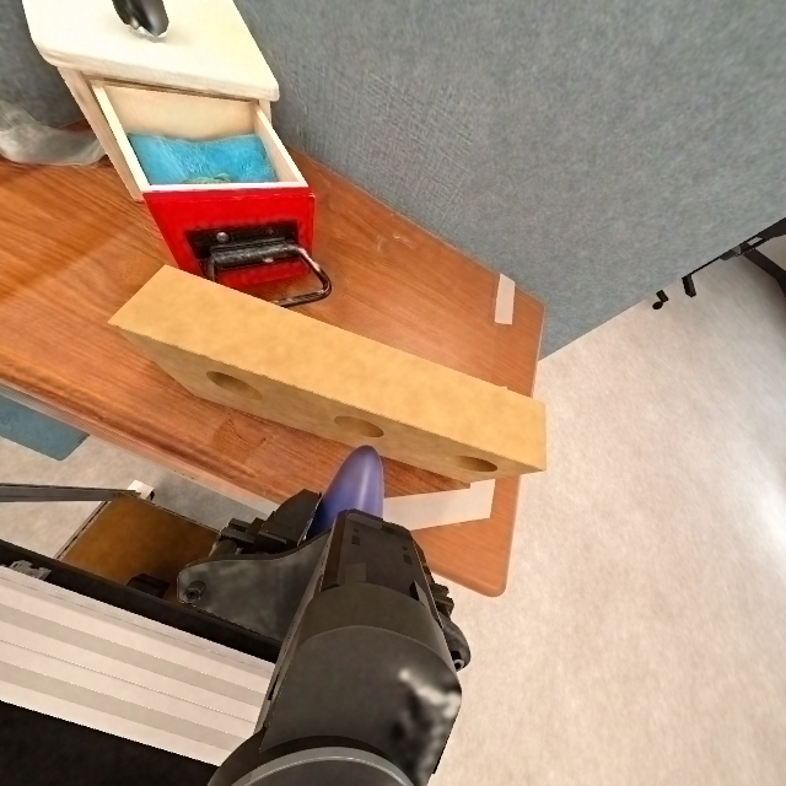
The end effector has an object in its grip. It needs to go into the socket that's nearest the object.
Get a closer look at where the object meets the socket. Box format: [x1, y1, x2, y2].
[280, 390, 450, 560]
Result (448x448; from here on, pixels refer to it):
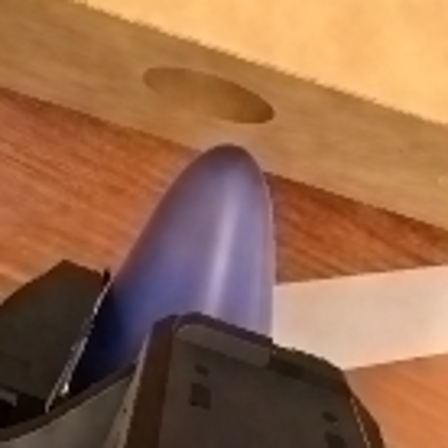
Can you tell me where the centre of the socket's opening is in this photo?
(208, 97)
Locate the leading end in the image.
(235, 145)
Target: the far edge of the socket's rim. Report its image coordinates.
(204, 115)
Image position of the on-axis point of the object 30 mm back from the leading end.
(198, 275)
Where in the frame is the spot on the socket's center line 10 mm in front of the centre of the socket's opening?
(195, 135)
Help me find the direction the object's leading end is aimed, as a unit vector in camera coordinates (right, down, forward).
[0.23, -0.85, 0.47]
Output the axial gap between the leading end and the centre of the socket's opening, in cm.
0.92 cm
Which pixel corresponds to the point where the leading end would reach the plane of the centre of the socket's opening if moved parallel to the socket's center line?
(246, 110)
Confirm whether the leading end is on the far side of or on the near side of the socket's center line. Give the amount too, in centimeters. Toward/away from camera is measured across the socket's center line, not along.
Can't tell exactly from this view: probably between 0.10 cm to the near side and 1.10 cm to the far side. I'd look again from closer, or from another side.
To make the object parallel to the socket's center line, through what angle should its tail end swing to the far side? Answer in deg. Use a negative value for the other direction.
+2
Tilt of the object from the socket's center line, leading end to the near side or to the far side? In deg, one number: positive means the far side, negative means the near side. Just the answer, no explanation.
+2
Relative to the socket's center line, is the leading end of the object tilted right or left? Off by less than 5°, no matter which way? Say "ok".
ok
